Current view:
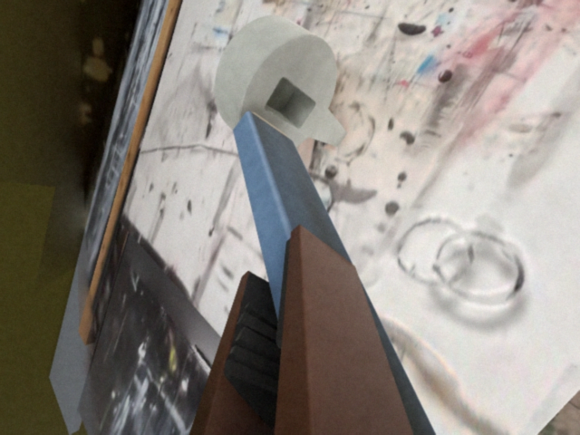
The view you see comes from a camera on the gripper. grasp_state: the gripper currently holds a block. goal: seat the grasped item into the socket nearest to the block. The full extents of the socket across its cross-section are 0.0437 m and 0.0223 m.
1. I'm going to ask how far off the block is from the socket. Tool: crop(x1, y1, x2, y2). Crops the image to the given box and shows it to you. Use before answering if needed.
crop(110, 0, 380, 270)
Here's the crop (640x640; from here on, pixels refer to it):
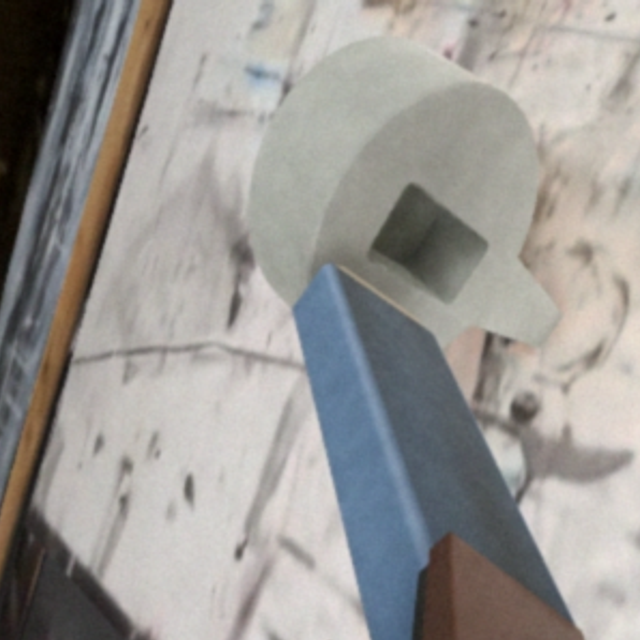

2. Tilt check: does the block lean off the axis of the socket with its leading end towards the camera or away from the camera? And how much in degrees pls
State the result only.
Away, 20 deg

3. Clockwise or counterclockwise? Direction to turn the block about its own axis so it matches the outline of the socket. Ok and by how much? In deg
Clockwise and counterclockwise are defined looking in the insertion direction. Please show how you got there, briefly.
Across its leading end, its midline runs from (346, 336) to (381, 293)
Matched to the socket, that would run from (347, 336) to (381, 292)
So it's rolled about 1° clockwise
=> Counterclockwise, 1 deg

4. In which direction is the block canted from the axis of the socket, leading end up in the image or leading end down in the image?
Up

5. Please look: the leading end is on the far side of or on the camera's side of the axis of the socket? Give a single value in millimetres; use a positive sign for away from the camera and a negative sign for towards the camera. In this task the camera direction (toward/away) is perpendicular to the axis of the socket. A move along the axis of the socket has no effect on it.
-16.3

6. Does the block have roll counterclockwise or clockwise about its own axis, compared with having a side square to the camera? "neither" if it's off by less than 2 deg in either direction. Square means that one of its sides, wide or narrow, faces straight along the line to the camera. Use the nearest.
Counterclockwise
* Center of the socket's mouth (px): (433, 250)
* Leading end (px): (363, 315)
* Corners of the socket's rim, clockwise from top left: (410, 177), (491, 244), (450, 306), (363, 257)
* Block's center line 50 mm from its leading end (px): (409, 439)
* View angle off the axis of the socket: 50 deg
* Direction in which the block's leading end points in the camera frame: [-0.27, -0.75, 0.61]
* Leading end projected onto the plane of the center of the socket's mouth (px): (346, 298)
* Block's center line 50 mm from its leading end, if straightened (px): (484, 430)
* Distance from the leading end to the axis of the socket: 30.1 mm
